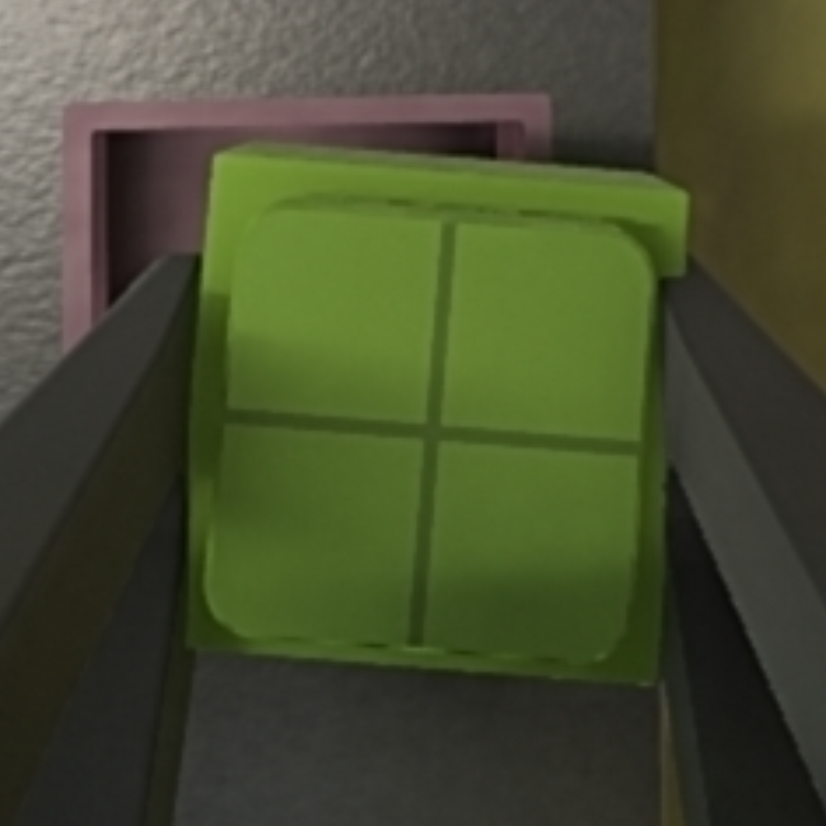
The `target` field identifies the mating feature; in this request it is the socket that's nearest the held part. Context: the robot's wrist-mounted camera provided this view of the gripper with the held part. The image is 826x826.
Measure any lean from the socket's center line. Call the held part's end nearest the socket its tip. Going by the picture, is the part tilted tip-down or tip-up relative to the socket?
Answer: tip-down
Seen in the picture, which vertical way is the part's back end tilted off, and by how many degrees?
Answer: Up, 4°
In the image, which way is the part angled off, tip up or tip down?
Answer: Tip down
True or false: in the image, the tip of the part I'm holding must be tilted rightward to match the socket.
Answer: False
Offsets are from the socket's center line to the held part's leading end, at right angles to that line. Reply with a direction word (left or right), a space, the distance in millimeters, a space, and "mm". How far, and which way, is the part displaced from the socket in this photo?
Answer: right 9 mm
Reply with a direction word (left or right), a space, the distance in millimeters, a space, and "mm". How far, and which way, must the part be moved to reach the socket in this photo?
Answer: left 9 mm
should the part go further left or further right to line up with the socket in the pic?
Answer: further left
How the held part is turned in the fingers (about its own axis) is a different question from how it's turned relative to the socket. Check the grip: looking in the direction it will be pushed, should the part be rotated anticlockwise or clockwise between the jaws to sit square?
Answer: It should be rotated anticlockwise between the jaws.
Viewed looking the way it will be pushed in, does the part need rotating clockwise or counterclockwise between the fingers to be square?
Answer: counterclockwise
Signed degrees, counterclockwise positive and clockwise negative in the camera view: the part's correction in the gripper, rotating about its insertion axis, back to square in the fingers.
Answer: 5°
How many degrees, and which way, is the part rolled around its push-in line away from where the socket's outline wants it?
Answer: 5° clockwise.
